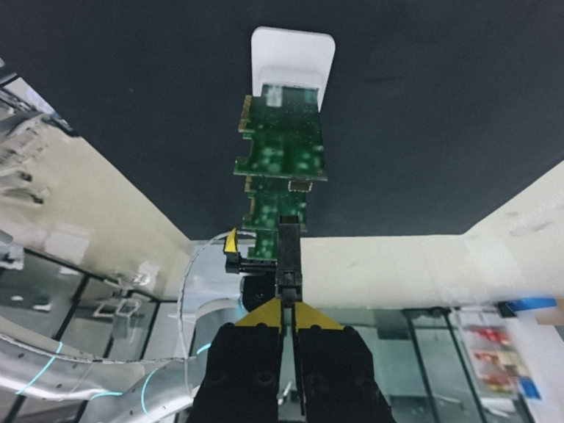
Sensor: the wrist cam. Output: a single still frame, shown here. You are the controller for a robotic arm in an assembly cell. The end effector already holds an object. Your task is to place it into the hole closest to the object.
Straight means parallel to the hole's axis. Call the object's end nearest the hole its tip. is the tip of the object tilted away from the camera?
yes

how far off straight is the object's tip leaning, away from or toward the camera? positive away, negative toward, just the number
+4°

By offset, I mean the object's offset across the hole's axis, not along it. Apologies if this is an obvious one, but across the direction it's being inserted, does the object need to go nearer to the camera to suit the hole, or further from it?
nearer

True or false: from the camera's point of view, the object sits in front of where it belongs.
False

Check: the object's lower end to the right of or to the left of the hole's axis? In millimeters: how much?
7.5 mm left

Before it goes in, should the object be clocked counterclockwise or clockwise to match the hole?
clockwise

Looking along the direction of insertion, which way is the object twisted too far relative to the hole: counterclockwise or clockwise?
counterclockwise
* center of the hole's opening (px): (300, 186)
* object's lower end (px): (289, 214)
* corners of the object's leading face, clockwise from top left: (278, 210), (299, 210), (299, 218), (279, 218)
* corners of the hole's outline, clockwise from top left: (290, 180), (311, 182), (308, 191), (289, 190)
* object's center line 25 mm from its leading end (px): (289, 248)
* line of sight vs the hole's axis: 50°
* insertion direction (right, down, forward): [0.03, -0.83, 0.55]
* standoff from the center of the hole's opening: 19.9 mm
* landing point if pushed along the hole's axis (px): (289, 191)
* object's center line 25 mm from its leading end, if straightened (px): (288, 249)
